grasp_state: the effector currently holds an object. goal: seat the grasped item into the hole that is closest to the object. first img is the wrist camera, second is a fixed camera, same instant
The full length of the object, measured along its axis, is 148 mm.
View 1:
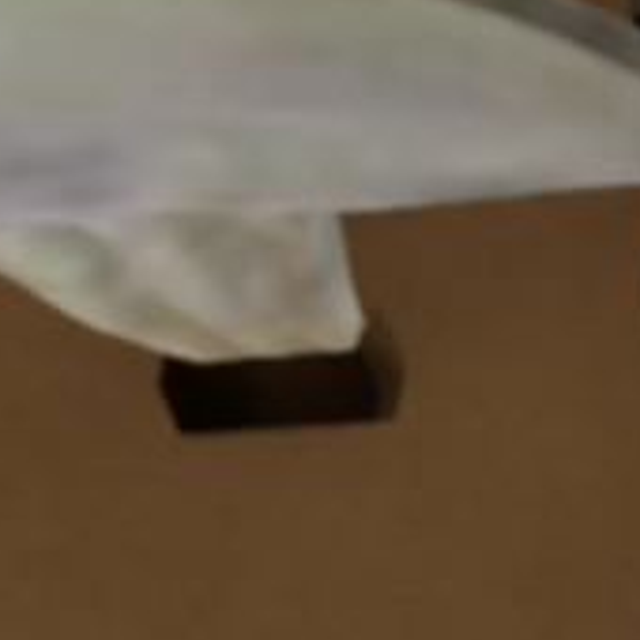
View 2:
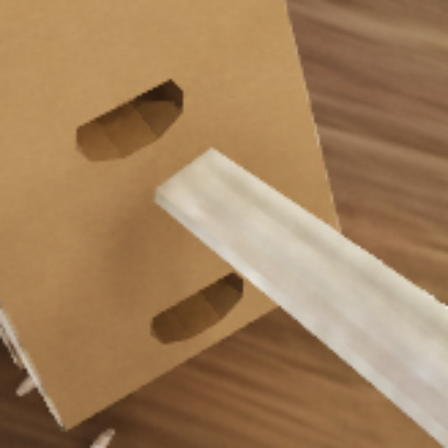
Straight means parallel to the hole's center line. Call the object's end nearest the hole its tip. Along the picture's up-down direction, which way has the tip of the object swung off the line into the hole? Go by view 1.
Upward
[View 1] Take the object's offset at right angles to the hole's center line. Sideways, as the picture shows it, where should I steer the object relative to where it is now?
Further right
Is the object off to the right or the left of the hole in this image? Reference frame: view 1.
The left
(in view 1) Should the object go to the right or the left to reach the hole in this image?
The right
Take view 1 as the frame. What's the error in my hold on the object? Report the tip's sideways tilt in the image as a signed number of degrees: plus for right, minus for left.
10.2°
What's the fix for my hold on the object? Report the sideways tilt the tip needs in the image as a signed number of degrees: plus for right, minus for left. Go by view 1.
-10.2°
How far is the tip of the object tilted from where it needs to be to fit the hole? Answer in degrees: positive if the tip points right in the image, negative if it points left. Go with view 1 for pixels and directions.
+10.2°
